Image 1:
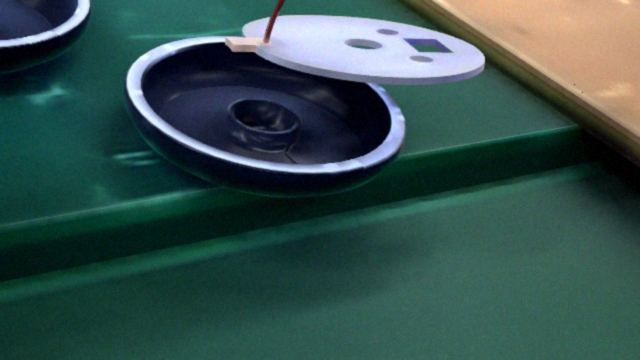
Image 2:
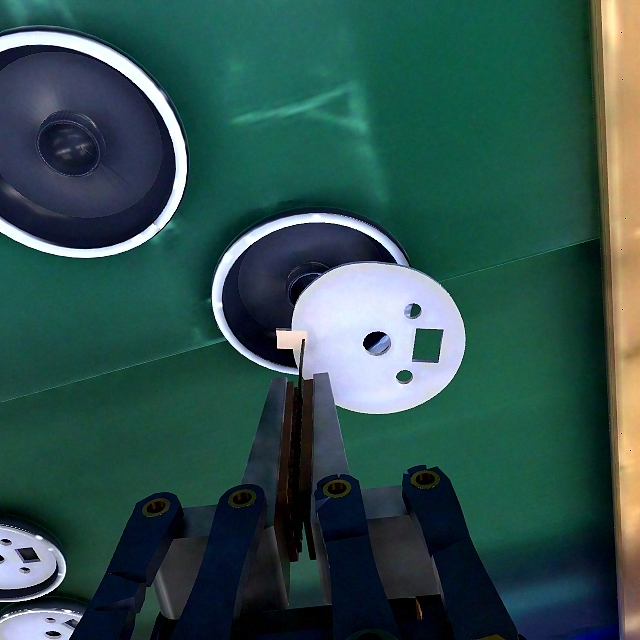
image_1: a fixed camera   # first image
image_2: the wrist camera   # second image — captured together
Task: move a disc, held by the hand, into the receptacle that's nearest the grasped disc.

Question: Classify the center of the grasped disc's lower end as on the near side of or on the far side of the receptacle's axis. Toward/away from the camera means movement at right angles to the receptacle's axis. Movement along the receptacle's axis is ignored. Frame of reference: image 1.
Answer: Far side

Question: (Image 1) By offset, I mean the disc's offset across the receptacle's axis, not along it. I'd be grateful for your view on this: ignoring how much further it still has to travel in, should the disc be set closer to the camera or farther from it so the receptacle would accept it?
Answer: closer

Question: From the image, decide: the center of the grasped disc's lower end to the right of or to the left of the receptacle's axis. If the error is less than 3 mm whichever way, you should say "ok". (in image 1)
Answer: Right

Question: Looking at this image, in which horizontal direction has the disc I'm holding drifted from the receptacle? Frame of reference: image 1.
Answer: To the right.

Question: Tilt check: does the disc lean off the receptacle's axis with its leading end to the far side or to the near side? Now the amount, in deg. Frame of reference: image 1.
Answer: 9° to the near side

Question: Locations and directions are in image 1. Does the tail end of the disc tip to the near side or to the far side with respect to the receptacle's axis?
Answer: Far side

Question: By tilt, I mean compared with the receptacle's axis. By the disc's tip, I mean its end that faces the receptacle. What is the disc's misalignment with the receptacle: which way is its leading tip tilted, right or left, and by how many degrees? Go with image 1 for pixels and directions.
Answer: Right, 6 degrees
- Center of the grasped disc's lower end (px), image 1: x=354, y=51
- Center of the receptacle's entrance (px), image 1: x=268, y=98
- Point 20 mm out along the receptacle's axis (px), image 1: x=282, y=20
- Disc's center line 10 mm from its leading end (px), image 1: x=359, y=8
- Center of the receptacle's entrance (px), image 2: x=313, y=301
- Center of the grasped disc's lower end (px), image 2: x=370, y=342
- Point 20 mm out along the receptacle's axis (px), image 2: x=317, y=340
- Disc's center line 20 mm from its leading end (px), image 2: x=375, y=376
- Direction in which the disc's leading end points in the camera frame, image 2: [-0.02, -0.47, 0.88]
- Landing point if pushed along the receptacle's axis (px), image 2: x=364, y=311
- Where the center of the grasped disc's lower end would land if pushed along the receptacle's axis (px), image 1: x=341, y=110

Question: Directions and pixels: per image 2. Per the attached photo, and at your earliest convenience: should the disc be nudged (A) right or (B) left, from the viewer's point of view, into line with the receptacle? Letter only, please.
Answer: B
